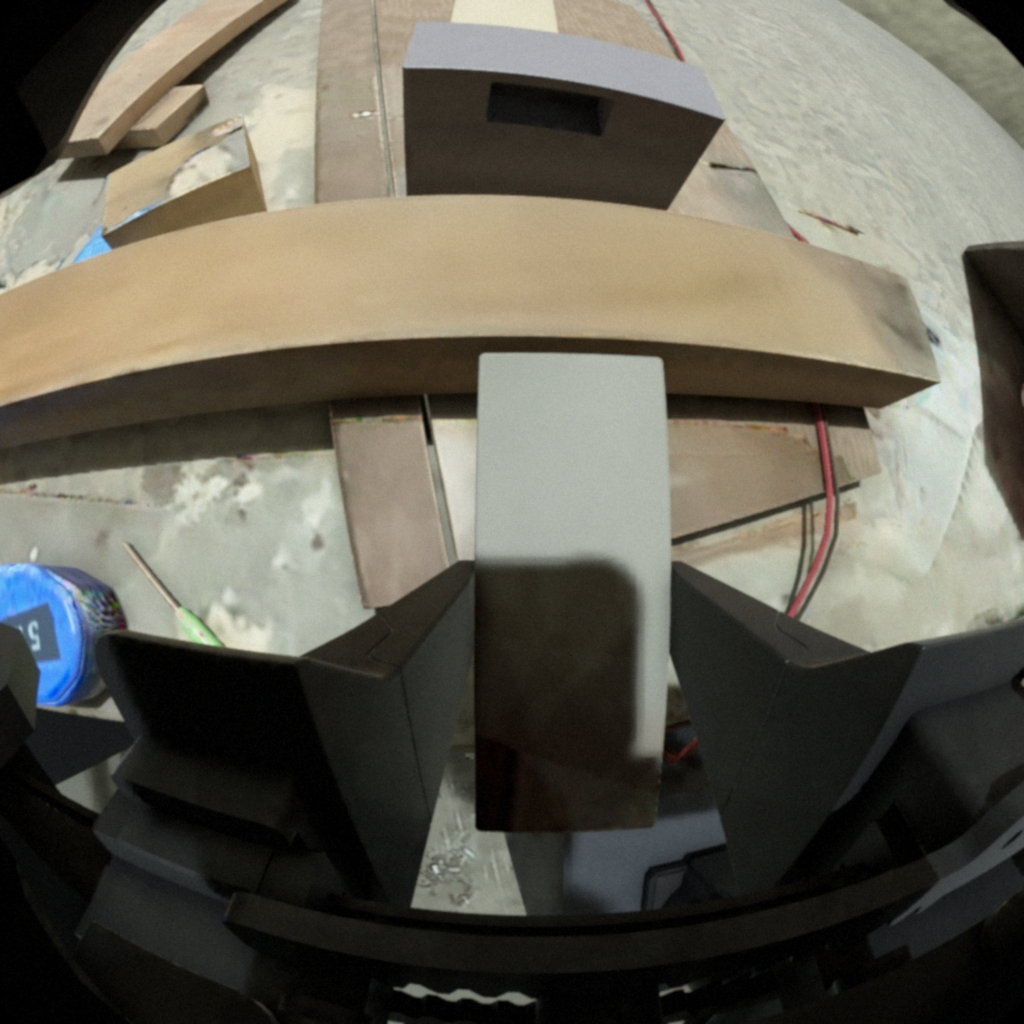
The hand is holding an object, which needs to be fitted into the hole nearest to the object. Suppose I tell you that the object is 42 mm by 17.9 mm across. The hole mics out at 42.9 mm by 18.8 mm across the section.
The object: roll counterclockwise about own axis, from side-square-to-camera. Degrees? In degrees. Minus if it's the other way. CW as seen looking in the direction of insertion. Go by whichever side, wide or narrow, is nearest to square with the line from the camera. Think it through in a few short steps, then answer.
Across its leading end, its midline runs from (482, 366) to (654, 370)
Square to the camera, that would run from (483, 369) to (655, 367)
So it's rolled about 5° clockwise
Answer: -5

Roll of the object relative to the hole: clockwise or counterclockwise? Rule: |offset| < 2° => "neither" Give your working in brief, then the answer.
Across its leading end, its midline runs from (482, 366) to (654, 370)
Matched to the hole, that would run from (482, 360) to (649, 375)
So it's rolled about 10° counterclockwise
Answer: Counterclockwise

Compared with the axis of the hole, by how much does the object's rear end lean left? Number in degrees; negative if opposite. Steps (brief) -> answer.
Leading end at (569, 366)
50 mm back along its center line: (570, 577)
If it were straight, that would be at (575, 577)
The difference has a component of 4.6 px left
At about 4.46 px/mm, that's 4.6 / 4.46 = 1.0 mm
Its rear end leans asin(1.0 / 50) = 1° that way, so its leading end points right
Answer: 1

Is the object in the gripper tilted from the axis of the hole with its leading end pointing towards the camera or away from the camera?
Towards

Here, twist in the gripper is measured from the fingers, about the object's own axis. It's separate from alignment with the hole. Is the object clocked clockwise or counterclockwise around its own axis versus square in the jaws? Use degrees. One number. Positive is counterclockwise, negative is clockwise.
0

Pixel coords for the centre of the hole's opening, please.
(549, 108)

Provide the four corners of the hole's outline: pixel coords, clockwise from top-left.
(491, 81), (616, 100), (601, 136), (485, 121)

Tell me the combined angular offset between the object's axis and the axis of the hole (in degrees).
3
